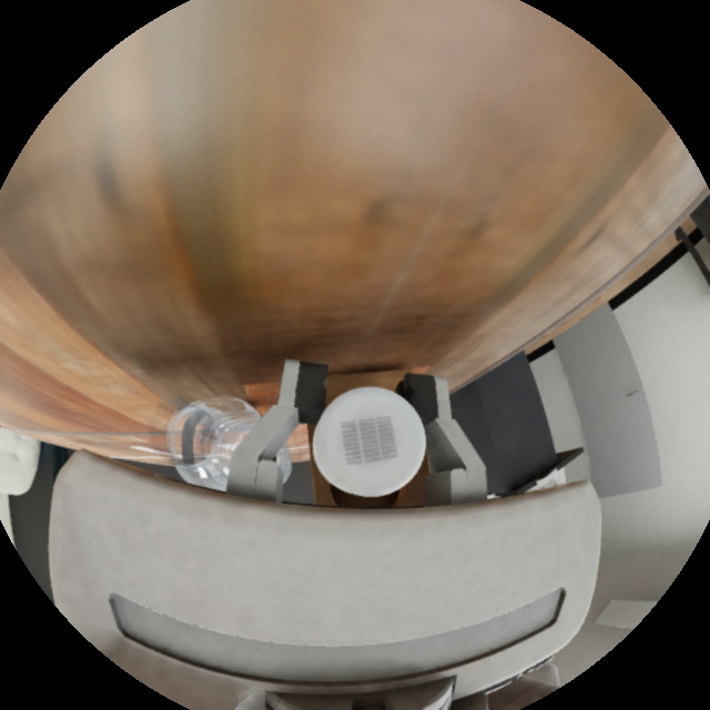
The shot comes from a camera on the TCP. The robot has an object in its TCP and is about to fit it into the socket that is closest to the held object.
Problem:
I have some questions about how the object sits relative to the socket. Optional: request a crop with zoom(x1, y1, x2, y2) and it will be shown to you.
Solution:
zoom(220, 320, 490, 590)
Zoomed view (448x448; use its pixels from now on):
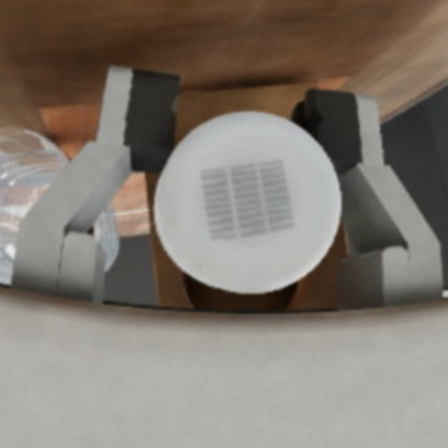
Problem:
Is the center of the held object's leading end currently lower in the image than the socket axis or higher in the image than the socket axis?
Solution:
higher
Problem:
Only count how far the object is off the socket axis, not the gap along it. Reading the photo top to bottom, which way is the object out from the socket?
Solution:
Toward the top
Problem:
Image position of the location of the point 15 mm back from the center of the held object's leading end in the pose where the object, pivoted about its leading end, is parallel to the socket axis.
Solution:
(245,202)
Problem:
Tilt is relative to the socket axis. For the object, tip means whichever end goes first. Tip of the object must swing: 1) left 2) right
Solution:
2
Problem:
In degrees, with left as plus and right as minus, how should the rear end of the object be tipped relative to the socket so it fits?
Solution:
+4°
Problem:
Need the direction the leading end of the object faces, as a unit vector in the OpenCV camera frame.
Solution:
[-0.17, 0.41, 0.90]
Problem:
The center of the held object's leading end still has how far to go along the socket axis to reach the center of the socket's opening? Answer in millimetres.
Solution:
Can't tell exactly from nearly end-on: probably 30 to 44 mm. A side view would help.
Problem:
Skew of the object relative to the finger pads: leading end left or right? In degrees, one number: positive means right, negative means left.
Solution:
0
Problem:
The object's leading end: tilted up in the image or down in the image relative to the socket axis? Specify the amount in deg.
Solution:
down, 1 degree
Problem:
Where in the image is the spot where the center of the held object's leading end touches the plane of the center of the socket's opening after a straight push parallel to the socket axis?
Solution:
(220,217)
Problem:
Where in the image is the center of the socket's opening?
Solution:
(247,277)
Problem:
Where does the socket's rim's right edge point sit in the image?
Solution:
(308,274)
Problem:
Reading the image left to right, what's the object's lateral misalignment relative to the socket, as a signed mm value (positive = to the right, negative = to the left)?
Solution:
-8 mm
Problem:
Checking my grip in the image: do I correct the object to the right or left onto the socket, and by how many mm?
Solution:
Right, 8 mm
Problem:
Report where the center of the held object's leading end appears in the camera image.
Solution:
(234,209)
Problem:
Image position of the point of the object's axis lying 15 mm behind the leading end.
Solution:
(251,201)
